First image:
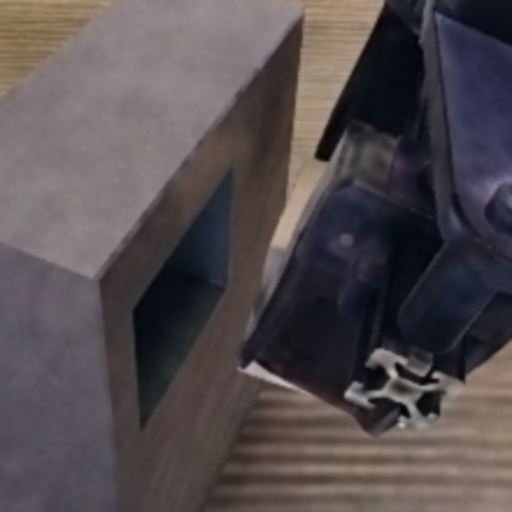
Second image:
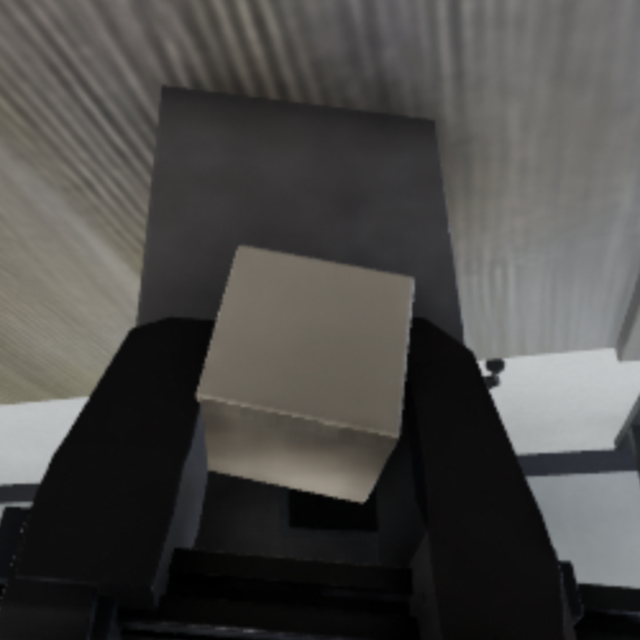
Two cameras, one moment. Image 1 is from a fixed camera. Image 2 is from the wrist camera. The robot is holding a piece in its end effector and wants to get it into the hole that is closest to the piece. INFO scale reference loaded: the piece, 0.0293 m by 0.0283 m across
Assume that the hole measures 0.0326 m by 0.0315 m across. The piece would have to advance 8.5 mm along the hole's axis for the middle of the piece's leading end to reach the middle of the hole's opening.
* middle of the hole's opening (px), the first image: (187, 296)
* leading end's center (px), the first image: (273, 257)
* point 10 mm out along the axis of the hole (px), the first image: (243, 318)
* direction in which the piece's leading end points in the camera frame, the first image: [-0.95, -0.29, 0.11]
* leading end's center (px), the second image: (295, 413)
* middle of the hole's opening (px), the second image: (368, 448)
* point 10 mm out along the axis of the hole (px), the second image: (385, 434)
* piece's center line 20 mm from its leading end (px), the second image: (306, 363)
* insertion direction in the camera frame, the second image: [-0.16, 0.47, 0.87]
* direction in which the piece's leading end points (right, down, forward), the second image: [-0.04, 0.56, 0.83]
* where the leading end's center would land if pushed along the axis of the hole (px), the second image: (286, 427)
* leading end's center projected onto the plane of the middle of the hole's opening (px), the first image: (230, 241)
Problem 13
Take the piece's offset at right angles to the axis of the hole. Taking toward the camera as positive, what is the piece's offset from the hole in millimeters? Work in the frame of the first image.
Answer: -13 mm
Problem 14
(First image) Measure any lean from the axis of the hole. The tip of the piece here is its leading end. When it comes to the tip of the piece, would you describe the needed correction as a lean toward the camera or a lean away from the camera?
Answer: Away
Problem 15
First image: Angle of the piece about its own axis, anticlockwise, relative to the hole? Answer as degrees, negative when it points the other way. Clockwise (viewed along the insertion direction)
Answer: -11
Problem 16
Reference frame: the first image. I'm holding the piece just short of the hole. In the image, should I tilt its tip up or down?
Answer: Up
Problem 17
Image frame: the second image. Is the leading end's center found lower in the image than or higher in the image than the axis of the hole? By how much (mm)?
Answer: higher, 3 mm
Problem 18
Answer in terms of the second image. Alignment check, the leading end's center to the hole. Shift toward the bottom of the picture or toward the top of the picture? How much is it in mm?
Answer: down, 3 mm
